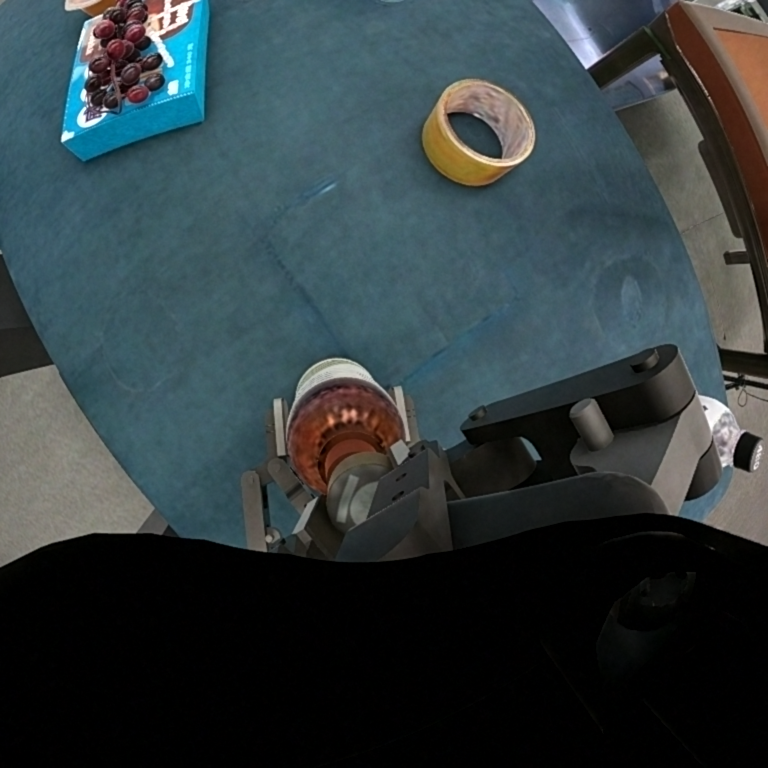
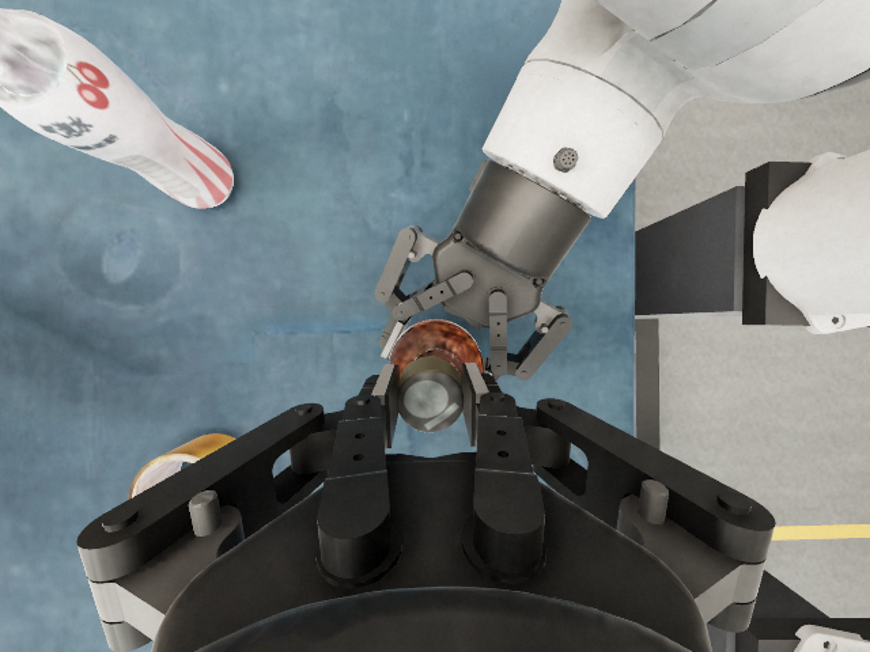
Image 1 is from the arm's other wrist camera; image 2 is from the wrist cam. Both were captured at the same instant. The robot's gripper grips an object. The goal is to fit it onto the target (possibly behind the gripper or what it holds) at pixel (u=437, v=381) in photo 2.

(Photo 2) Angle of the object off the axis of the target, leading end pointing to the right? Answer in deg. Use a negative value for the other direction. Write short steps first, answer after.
Leading end at (430, 386)
10 mm back along its center line: (430, 395)
If it were straight, that would be at (430, 391)
The difference has a component of 0.2 px to the right
At about 2.21 px/mm, that's 0.2 / 2.21 = 0.1 mm
Its tail end leans asin(0.1 / 10) = 1° that way, so its leading end points to the left
Answer: -1
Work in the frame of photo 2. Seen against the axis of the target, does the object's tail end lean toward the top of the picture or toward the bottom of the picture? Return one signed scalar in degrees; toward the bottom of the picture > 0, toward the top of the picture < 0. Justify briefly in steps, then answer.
Leading end at (430, 386)
10 mm back along its center line: (430, 395)
If it were straight, that would be at (430, 391)
The difference has a component of 4.3 px toward the bottom of the picture
At about 2.2 px/mm, that's 4.3 / 2.2 = 2.0 mm
Its tail end leans asin(2.0 / 10) = 12° that way, so its leading end points toward the top of the picture
Answer: 12
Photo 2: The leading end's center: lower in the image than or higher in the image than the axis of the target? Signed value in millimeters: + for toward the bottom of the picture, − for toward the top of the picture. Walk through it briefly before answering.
Leading end at (430, 386), target at (437, 381)
Gap along the axis ≈ 15.3 mm
Pushed straight on, it lands at (430, 381)
Its miss has a component of 0.5 px toward the top of the picture
Scale that way ≈ 1.88 px/mm
Offset = 0.5 / 1.88 = 0.3 mm
Answer: -0.3
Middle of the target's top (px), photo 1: (356, 479)
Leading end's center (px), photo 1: (369, 490)
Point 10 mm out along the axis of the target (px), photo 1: (358, 489)
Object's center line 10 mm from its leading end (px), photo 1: (369, 498)
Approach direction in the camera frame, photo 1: [-0.17, -0.17, 0.97]
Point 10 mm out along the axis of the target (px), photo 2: (437, 385)
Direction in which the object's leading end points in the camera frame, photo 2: [-0.03, -0.20, 0.98]
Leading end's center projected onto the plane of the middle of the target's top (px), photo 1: (364, 474)
